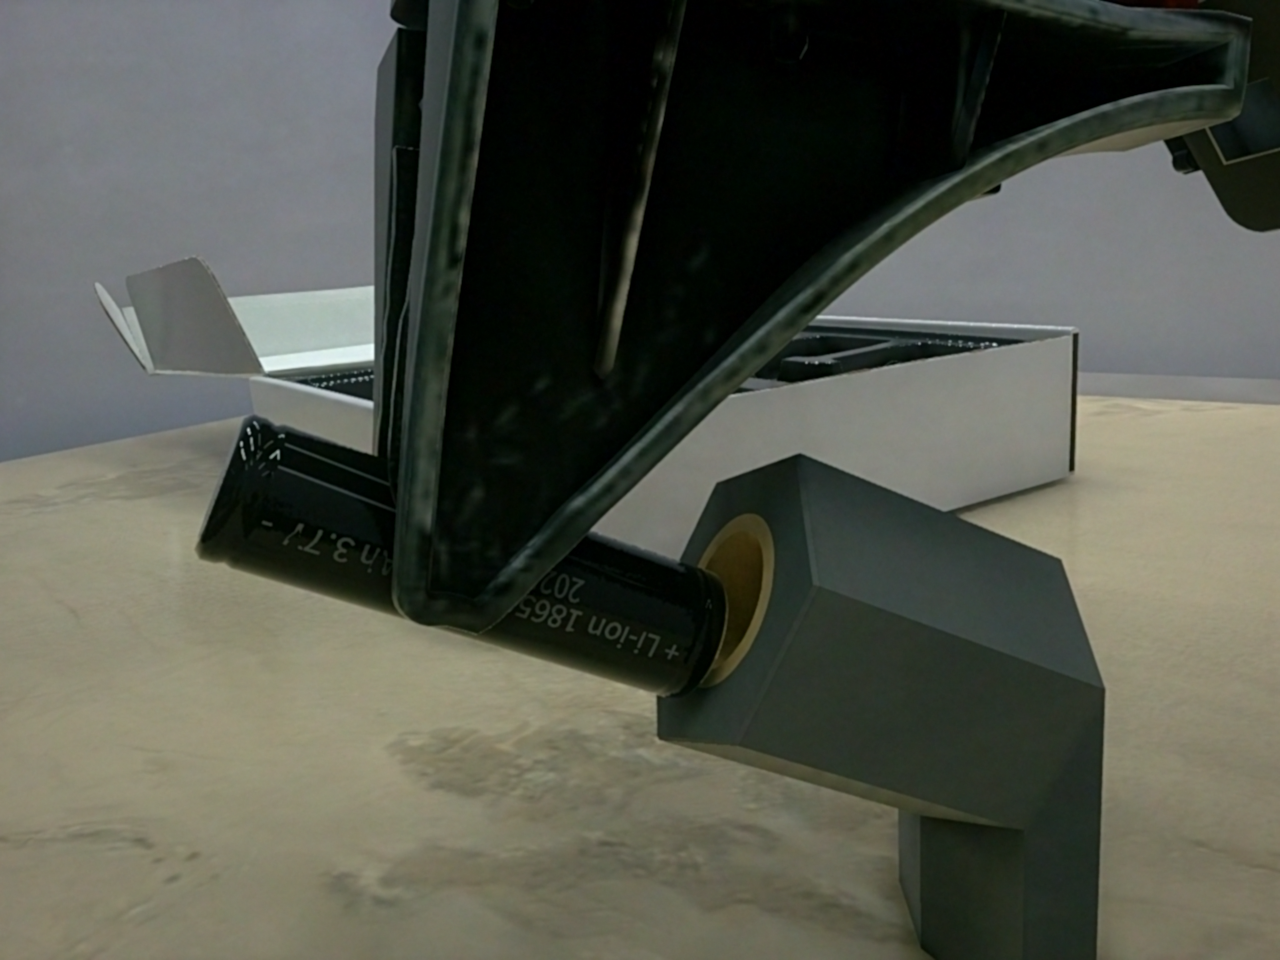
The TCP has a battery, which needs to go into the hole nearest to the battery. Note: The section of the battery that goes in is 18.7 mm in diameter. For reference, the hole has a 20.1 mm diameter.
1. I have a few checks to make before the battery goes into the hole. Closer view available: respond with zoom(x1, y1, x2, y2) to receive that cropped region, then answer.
zoom(230, 170, 1020, 960)
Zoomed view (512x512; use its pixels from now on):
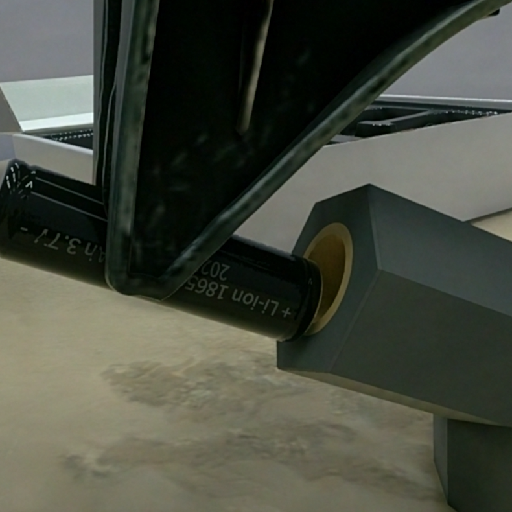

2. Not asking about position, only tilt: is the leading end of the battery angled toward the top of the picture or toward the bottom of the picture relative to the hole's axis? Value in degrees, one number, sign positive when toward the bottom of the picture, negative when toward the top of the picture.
0.3

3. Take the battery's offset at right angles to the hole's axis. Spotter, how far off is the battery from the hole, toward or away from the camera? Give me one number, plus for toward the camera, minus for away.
-1.5 mm

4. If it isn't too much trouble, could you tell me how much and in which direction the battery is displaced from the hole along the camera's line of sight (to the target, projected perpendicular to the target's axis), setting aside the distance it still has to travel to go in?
1.5 mm away from the camera

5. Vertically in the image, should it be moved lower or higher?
Higher

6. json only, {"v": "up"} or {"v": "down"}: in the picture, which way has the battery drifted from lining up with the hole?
{"v": "down"}

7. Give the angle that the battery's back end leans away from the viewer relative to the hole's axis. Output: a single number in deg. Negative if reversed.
-0.6
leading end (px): (304, 303)
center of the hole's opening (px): (320, 278)
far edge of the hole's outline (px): (301, 272)
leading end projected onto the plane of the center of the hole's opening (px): (308, 304)
